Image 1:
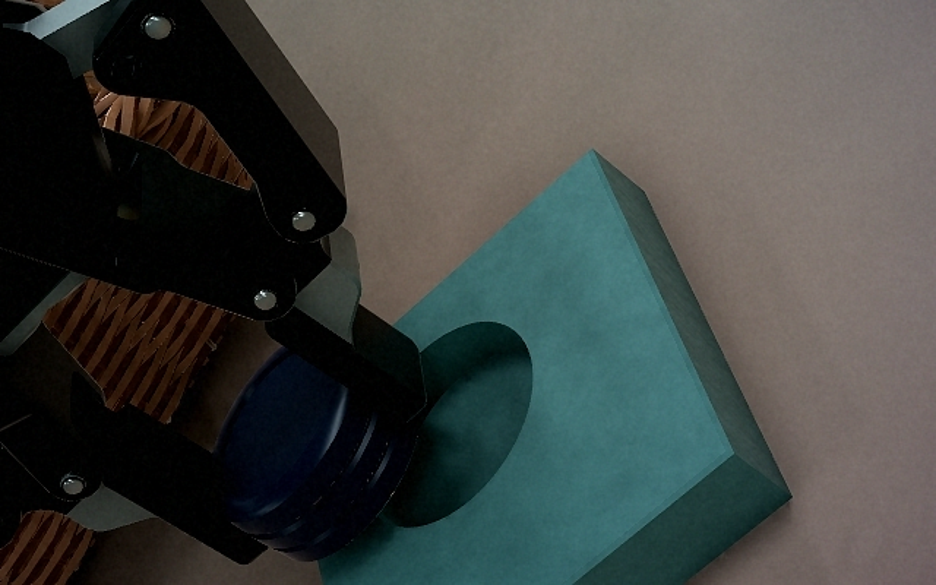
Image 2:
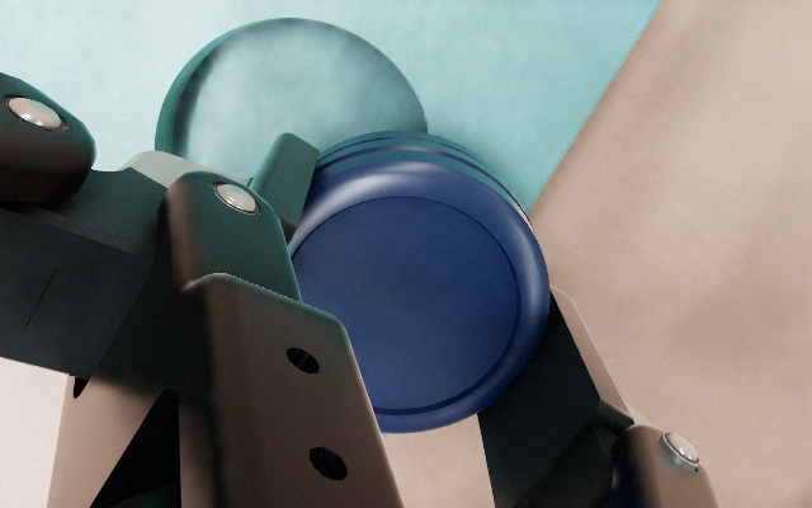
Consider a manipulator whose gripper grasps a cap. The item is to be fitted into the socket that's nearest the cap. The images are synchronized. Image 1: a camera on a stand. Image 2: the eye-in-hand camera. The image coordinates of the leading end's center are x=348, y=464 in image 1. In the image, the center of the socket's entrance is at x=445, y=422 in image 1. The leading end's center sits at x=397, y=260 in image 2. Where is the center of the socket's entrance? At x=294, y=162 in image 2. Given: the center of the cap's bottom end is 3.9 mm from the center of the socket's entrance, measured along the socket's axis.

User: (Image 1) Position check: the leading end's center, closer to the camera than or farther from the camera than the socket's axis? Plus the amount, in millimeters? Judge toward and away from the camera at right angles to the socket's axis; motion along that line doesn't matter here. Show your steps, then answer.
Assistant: Image 1: leading end at x=348, y=464, socket at x=445, y=422
Image 2: leading end at x=397, y=260, socket at x=294, y=162
Let g be the gap along the axis, d the offset away from image 1's camera, and s the offset downward in image 1
s ≈ 18.1 mm
In image 1 it looks 11.7 mm out along the axis: 0.81 g + 0.59 d - 0.01 s = 11.7
In image 2 it looks 5.0 mm out along the axis: 0.21 g + 0.85 d - 0.48 s = 5.0
Solving: g = 3.6 mm, d = 15.2 mm
So: Farther, 15.2 mm

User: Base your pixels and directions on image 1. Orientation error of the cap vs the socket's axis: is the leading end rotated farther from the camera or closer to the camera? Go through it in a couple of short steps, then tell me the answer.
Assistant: Leading end at x=348, y=464
20 mm back along its center line: x=275, y=419
If it were straight, that would be at x=279, y=420
The difference has a component of 4.7 px farther from the camera
At about 2.64 px/mm, that's 4.7 / 2.64 = 1.8 mm
Its back end leans asin(1.8 / 20) = 5° that way, so its leading end points closer to the camera
So: Closer

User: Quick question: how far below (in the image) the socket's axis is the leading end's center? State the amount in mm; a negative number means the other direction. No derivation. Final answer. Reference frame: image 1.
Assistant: 18.1
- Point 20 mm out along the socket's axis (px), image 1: x=377, y=376
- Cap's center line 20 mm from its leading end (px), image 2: x=400, y=312
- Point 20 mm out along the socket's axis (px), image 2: x=279, y=187
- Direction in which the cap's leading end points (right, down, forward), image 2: [-0.03, -0.38, 0.93]
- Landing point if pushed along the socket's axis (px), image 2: x=396, y=253
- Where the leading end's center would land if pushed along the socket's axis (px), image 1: x=361, y=473
